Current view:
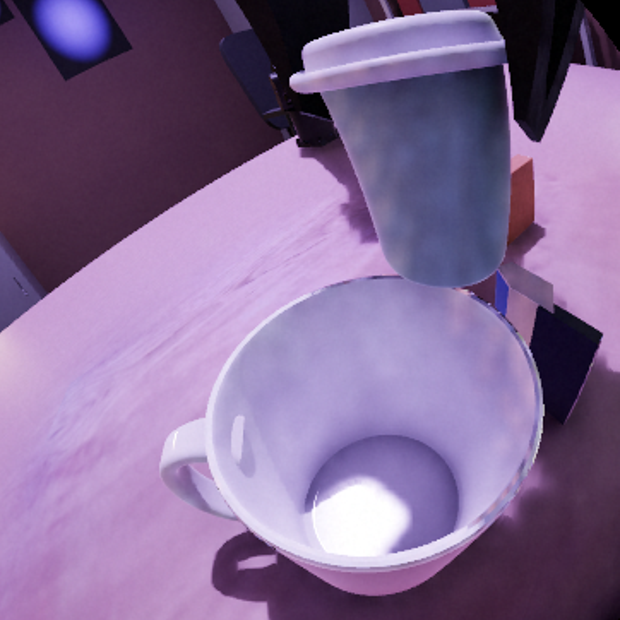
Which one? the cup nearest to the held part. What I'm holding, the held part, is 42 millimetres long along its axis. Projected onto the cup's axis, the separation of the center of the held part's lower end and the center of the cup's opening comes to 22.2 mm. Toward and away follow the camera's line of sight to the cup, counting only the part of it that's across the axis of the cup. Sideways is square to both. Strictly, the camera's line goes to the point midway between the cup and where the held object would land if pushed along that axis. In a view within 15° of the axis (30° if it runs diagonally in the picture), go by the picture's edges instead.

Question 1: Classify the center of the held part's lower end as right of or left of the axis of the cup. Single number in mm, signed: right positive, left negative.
+19
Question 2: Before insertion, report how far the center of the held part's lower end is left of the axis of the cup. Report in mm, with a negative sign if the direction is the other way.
-19
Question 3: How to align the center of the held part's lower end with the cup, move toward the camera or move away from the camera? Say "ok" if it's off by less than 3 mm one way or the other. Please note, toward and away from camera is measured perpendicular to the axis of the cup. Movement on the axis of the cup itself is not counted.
toward
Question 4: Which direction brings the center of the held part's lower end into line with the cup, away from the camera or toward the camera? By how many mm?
toward, 11 mm
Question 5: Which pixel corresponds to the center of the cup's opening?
(367, 380)
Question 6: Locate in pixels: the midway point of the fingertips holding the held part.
(401, 114)
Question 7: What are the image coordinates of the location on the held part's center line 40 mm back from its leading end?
(395, 33)
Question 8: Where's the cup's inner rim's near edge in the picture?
(341, 556)
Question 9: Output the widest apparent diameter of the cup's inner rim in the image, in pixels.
327 px
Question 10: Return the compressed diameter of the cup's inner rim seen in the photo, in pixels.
273 px
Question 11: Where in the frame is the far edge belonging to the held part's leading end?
(433, 223)
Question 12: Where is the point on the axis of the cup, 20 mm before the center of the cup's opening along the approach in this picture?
(353, 309)
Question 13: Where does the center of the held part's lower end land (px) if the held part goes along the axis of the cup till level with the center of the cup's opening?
(446, 337)
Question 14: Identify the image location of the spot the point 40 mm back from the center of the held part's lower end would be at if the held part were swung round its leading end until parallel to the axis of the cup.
(394, 33)
